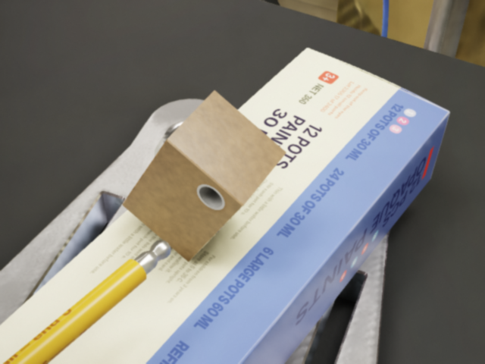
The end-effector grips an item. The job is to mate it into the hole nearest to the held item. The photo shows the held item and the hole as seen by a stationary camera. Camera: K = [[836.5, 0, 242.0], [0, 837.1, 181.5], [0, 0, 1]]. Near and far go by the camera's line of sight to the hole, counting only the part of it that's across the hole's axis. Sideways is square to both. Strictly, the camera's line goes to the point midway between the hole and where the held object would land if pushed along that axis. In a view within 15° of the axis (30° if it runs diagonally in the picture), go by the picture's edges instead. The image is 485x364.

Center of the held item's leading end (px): (166, 245)
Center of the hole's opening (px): (210, 197)
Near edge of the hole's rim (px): (215, 191)
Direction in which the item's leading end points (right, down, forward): [0.66, -0.55, 0.52]
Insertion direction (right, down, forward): [0.51, -0.62, 0.60]
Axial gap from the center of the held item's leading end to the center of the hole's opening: 23.1 mm
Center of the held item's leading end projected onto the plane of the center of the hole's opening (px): (208, 196)
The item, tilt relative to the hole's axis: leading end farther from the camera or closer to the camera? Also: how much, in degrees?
Closer, 5°
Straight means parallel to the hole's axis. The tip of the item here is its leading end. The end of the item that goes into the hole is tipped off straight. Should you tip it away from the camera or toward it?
away
